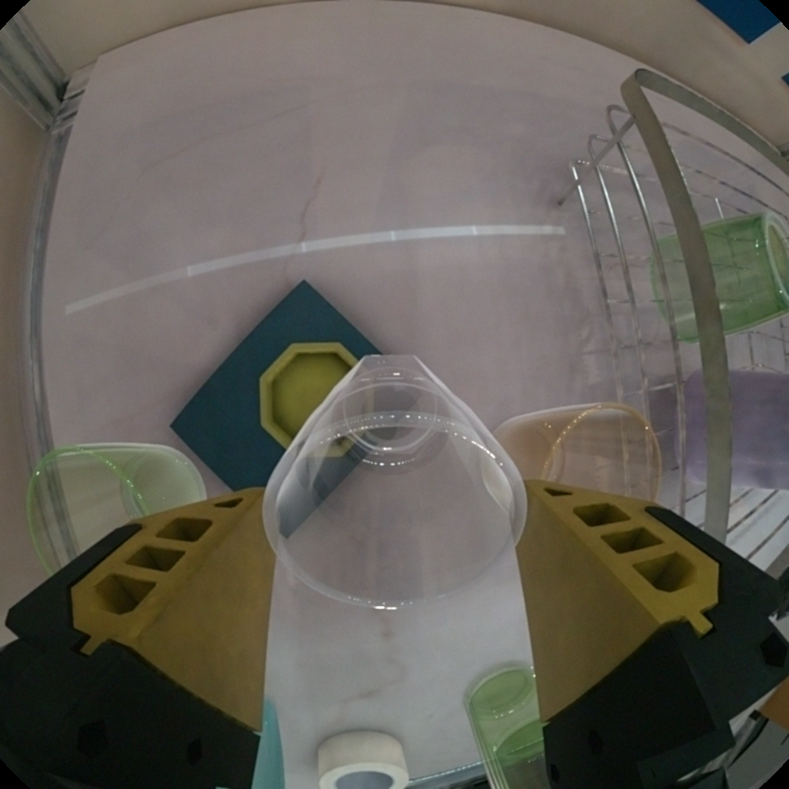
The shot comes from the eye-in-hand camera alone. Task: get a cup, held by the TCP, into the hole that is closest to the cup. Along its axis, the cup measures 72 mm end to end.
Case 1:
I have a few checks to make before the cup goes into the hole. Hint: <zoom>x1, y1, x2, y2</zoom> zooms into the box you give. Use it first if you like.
<zoom>230, 230, 590, 590</zoom>
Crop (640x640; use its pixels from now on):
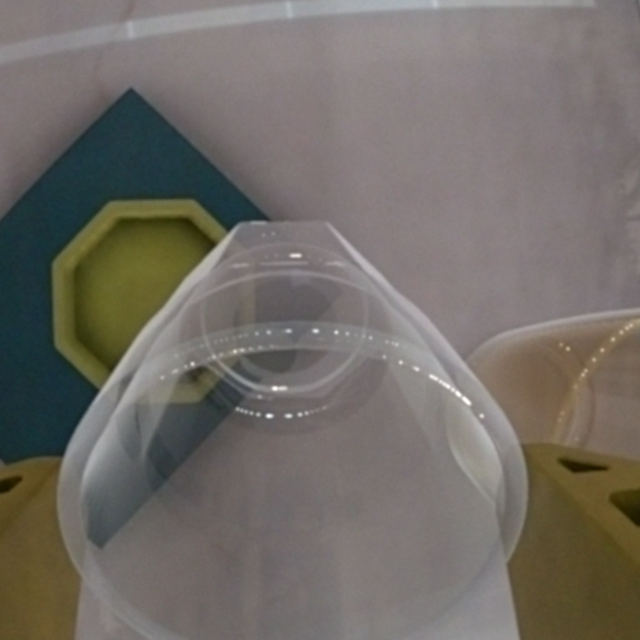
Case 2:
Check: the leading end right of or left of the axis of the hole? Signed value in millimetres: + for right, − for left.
31.0
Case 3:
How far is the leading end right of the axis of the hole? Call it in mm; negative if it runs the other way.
31.0
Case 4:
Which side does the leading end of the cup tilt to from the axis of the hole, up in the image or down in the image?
up
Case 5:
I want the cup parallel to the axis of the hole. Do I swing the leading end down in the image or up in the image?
down
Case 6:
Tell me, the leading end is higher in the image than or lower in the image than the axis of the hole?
lower
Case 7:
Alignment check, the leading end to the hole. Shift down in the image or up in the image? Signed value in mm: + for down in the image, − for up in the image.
-2.5
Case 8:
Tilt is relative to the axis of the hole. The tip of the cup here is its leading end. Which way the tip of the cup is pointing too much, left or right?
It points too much to the right.
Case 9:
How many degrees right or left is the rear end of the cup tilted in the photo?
7° left.
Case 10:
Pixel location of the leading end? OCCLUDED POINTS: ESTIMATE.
(284, 314)
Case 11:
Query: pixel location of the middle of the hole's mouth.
(153, 301)
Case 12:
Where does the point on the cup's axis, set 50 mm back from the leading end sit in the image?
(290, 445)
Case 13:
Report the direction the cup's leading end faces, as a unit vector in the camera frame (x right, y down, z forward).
[-0.03, -0.39, 0.92]
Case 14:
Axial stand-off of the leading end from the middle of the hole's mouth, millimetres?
Hard to tell from nearly end-on: probably 24 to 43 mm. A side view would settle it.
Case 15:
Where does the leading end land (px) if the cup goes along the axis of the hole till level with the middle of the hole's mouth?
(268, 311)
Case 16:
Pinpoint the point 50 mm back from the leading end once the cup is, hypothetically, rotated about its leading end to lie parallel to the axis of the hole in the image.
(332, 323)
